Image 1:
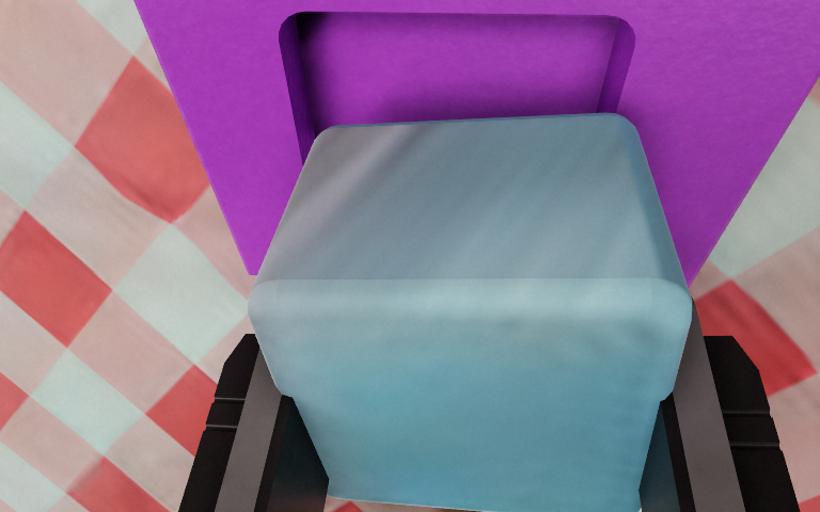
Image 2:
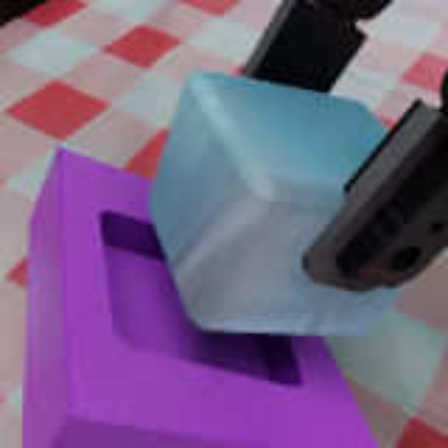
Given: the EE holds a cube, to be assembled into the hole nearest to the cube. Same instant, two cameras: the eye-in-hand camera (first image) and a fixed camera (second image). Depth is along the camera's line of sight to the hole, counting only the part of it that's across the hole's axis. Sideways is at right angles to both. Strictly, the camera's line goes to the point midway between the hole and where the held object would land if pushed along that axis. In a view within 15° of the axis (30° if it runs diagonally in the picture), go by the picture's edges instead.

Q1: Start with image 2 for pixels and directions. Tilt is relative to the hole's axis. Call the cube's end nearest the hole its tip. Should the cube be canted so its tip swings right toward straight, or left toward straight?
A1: Left
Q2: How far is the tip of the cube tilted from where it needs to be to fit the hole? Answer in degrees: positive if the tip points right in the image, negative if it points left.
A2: +7°
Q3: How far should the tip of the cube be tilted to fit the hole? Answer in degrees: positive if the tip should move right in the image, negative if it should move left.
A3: -7°
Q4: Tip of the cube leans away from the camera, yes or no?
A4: Yes
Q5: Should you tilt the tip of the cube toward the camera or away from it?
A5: toward
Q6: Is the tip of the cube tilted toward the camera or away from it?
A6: away
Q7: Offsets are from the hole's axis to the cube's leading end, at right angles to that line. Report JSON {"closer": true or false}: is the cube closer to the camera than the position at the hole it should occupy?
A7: {"closer": false}
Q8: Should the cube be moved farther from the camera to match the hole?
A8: No
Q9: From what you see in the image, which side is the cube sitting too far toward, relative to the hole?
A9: The right
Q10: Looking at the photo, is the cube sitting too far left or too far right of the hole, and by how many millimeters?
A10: Too far right, 7 mm
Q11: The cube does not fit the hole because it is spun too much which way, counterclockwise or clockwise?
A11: counterclockwise
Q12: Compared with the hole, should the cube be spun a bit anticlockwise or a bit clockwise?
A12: clockwise
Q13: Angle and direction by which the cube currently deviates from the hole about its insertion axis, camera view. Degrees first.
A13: 6° counterclockwise
